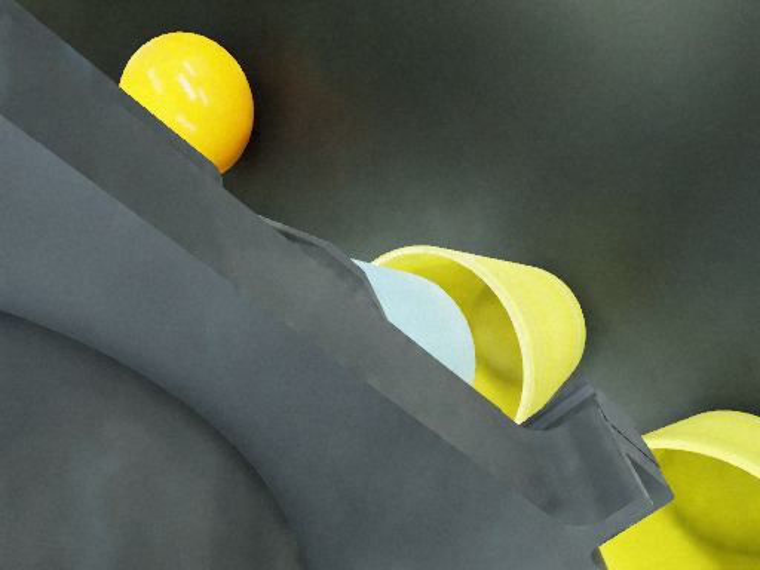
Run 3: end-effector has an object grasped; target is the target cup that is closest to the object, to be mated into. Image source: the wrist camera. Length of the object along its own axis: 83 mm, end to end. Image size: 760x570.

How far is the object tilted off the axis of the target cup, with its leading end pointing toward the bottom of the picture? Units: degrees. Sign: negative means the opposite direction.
+1
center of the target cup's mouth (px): (421, 362)
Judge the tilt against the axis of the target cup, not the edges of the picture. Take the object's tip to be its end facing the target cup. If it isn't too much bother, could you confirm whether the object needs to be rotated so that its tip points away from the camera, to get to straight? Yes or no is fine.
No
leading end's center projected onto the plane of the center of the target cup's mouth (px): (410, 352)
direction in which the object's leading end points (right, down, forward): [0.53, -0.05, 0.85]
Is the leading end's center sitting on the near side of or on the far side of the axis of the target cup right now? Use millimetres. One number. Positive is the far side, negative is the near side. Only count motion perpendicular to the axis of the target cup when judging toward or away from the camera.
+3.3
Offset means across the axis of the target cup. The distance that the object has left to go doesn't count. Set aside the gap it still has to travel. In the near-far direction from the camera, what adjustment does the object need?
Move it nearer the camera.
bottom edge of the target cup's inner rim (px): (455, 469)
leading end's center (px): (401, 354)
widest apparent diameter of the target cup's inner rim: 221 px
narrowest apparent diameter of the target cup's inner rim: 178 px
